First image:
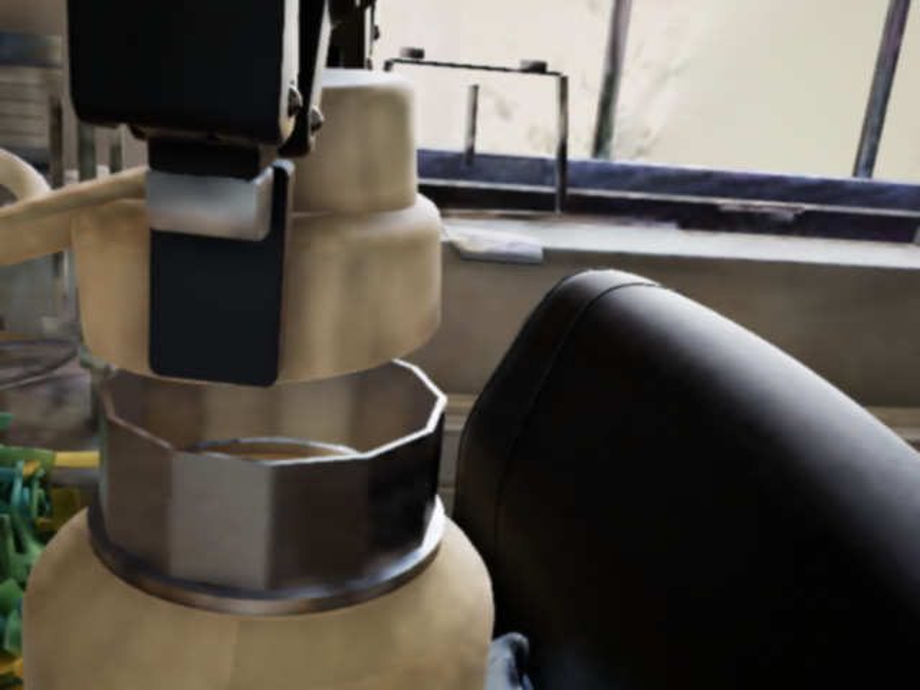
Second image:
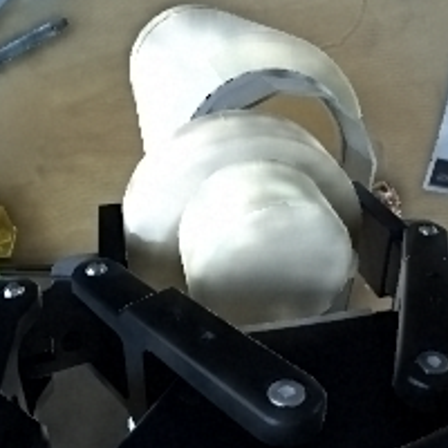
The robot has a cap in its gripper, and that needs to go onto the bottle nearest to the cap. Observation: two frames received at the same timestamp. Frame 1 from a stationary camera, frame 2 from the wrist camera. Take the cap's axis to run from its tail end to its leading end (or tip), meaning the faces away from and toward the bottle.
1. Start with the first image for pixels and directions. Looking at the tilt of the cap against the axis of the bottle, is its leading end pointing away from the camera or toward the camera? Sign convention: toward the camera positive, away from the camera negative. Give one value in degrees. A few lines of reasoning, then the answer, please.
If it were straight, the cap would be seen about 71° from end-on
It's seen about 72° from end-on
Its tail end leans 72 - 71 = 1° away from the camera, so its leading end points toward the camera
Final answer: 1

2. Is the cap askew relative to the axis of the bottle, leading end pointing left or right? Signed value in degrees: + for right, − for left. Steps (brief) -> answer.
Leading end at (266, 324)
10 mm back along its center line: (263, 276)
If it were straight, that would be at (268, 276)
The difference has a component of 4.6 px left
At about 5.1 px/mm, that's 4.6 / 5.1 = 0.9 mm
Its tail end leans asin(0.9 / 10) = 5° that way, so its leading end points right
Final answer: 5

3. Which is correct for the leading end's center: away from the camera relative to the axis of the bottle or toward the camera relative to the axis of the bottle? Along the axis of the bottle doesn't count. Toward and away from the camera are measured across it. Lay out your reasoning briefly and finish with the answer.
The first image: leading end at (266, 324), bottle at (276, 390)
The second image: leading end at (232, 213), bottle at (290, 183)
Let g be the gap along the axis, d the offset away from the first image's camera, and s the offset to the right in the first image
s ≈ -2.5 mm
In the first image it looks 13.2 mm out along the axis: 0.93 g + 0.37 d = 13.2
In the second image it looks -20.1 mm across the axis (right is positive): -0.88 d + 0.47 s = -20.1
Solving: g = 5.6 mm, d = 21.5 mm
Final answer: Away

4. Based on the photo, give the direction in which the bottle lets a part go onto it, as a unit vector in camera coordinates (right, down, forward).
[-0.10, 0.94, 0.32]

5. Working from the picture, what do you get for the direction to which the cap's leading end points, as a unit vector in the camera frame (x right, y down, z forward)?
[-0.01, 0.95, 0.32]

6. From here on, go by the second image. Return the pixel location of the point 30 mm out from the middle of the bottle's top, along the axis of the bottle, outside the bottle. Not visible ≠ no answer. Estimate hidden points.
(321, 223)

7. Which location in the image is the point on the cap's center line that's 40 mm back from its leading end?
(263, 290)

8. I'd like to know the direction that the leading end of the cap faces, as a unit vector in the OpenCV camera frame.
[-0.04, -0.45, 0.89]

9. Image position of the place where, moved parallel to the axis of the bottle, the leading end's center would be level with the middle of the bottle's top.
(229, 205)

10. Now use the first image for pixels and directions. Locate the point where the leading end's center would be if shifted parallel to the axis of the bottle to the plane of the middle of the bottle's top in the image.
(265, 350)
